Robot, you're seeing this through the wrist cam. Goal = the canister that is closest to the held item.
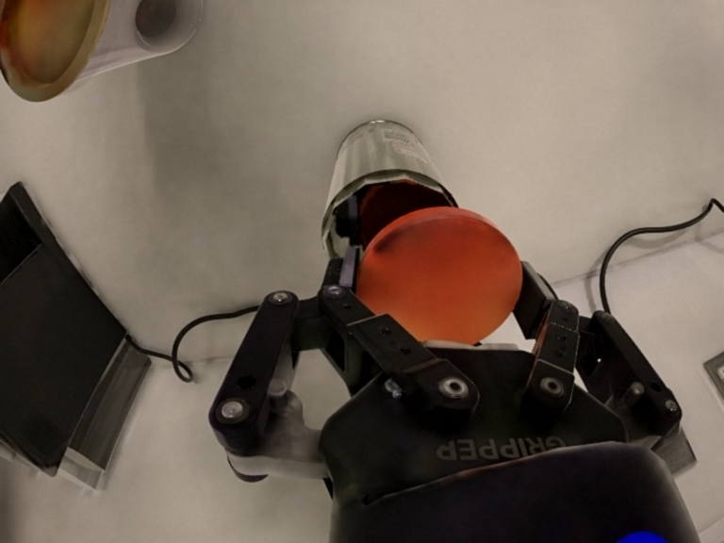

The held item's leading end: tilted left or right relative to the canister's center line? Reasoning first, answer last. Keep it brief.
Leading end at x=438, y=282
10 mm back along its center line: x=441, y=295
If it were straight, that would be at x=442, y=296
The difference has a component of 0.6 px left
At about 2.24 px/mm, that's 0.6 / 2.24 = 0.3 mm
Its back end leans asin(0.3 / 10) = 2° that way, so its leading end points right
Final answer: right

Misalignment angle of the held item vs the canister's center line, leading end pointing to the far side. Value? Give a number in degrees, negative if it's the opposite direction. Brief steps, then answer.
If it were straight, the held item would be seen about 40° from end-on
It's seen about 36° from end-on
Its back end leans 40 - 36 = 4° to the near side, so its leading end points to the far side
Final answer: 4

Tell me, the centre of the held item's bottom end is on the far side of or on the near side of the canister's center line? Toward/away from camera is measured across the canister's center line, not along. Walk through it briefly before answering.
Leading end at x=438, y=282, canister at x=394, y=246
Gap along the axis ≈ 16.2 mm
Pushed straight on, it lands at x=432, y=262
Its miss has a component of 24.2 px to the far side
Scale that way ≈ 1.67 px/mm
Offset = 24.2 / 1.67 = 14.5 mm
Final answer: far side
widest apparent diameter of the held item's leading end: 160 px
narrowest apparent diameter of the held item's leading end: 131 px
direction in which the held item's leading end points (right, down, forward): [0.05, -0.55, 0.84]
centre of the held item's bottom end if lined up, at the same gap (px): x=397, y=265
